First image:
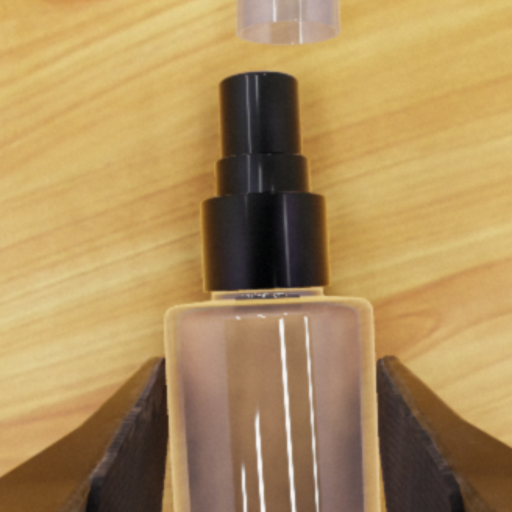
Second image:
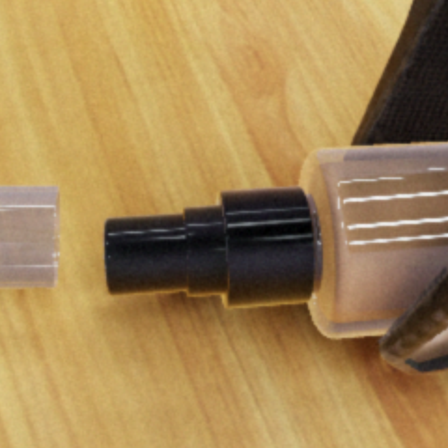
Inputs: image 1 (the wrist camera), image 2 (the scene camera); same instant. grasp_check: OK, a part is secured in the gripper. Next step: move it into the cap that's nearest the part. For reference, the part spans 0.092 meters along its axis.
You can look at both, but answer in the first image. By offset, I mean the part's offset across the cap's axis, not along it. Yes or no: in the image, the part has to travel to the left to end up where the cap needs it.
No
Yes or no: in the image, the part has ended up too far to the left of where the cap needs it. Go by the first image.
Yes
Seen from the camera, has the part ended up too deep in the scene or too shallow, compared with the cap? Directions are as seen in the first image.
Too shallow
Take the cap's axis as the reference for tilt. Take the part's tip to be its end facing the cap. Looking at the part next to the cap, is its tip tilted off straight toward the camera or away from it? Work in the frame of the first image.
Its tip is tilted off away from the camera.
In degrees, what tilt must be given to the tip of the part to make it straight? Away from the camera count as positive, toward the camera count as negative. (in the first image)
-5°
